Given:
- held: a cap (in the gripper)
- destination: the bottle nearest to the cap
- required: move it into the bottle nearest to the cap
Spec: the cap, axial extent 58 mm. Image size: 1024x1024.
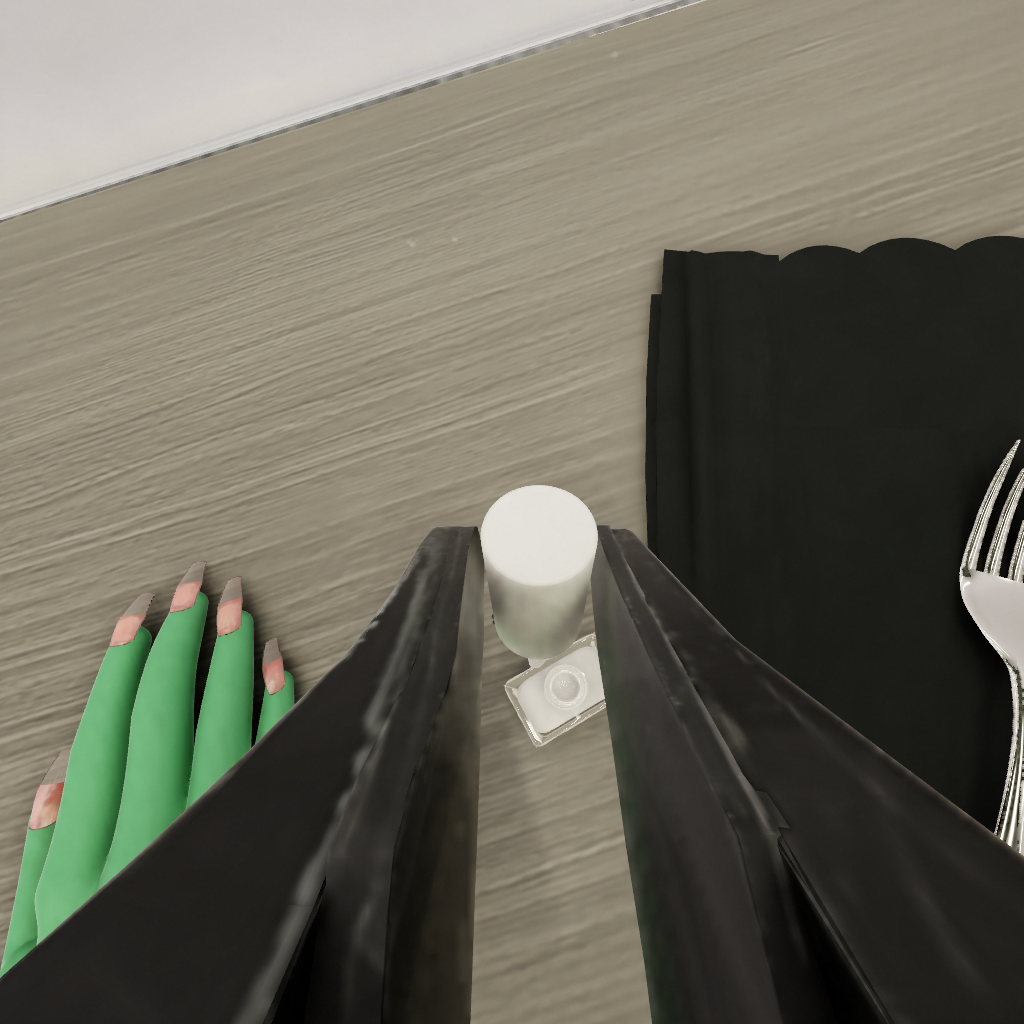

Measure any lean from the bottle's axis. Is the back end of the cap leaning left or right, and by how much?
Right, 4°
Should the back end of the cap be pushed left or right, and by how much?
Left, 4°
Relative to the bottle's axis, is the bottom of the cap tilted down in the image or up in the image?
down
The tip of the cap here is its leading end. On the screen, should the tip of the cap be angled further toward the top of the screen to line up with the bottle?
Yes
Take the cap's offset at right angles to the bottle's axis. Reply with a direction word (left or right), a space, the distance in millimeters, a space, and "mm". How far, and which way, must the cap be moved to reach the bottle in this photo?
right 5.9 mm
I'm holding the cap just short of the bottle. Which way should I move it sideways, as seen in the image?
Right.
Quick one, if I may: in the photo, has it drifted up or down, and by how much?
Up, 4.3 mm
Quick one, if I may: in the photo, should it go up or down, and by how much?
Down, 4.3 mm
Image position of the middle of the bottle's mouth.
(565, 686)
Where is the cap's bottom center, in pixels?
(537, 663)
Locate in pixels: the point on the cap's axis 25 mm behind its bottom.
(537, 621)
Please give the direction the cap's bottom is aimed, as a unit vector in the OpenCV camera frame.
[0.04, 0.55, 0.84]
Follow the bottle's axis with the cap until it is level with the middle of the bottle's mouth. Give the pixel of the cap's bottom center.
(543, 670)
